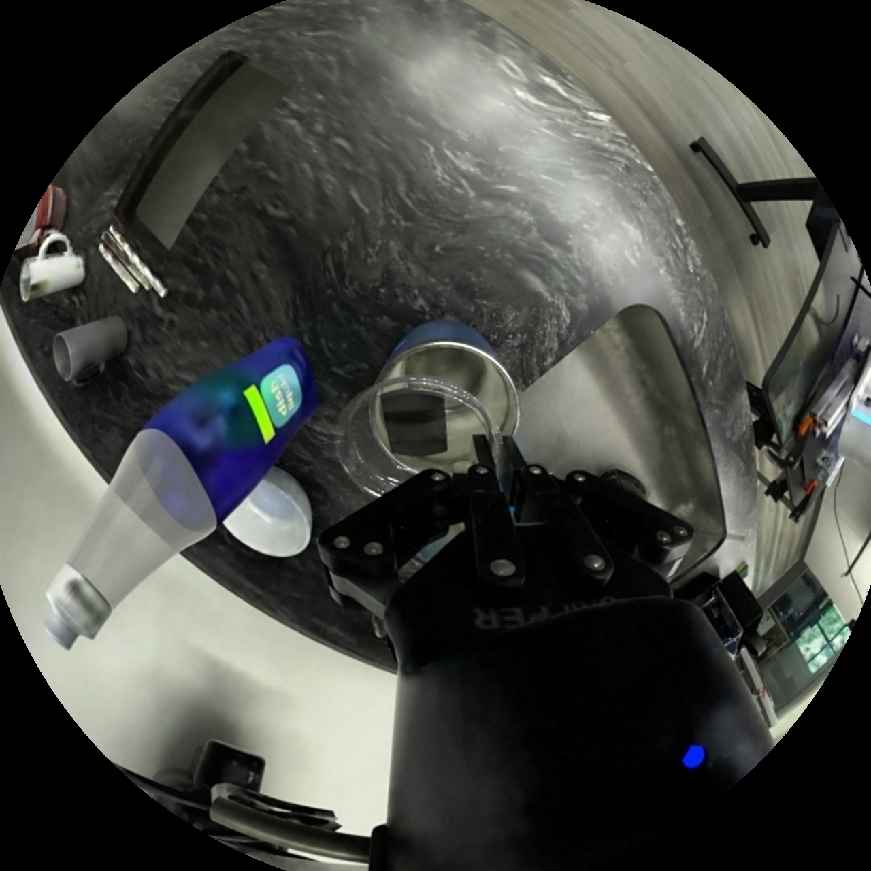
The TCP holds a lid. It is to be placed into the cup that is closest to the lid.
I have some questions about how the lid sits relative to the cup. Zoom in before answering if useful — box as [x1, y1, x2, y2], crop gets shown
[250, 280, 550, 580]
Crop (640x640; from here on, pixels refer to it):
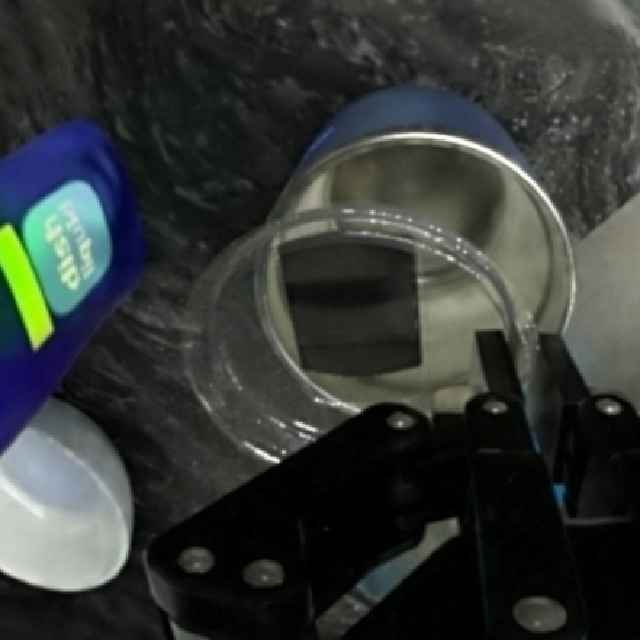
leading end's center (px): (361, 335)
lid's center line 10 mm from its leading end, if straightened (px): (359, 354)
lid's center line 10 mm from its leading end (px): (359, 359)
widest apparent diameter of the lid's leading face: 299 px
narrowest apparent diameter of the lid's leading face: 236 px

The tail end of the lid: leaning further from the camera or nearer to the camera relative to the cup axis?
further

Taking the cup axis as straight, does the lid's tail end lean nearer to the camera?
no
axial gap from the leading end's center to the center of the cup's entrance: 9.1 mm
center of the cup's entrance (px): (416, 294)
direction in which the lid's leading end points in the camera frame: [0.03, -0.62, 0.79]
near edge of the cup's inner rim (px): (426, 142)

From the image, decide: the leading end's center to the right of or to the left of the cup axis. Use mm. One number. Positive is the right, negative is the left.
-14.1

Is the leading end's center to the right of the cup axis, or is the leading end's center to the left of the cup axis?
left
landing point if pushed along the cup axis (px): (363, 319)

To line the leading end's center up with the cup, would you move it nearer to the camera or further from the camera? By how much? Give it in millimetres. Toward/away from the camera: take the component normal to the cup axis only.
nearer, 8.6 mm

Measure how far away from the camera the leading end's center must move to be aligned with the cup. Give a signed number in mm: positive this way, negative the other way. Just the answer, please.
-8.6
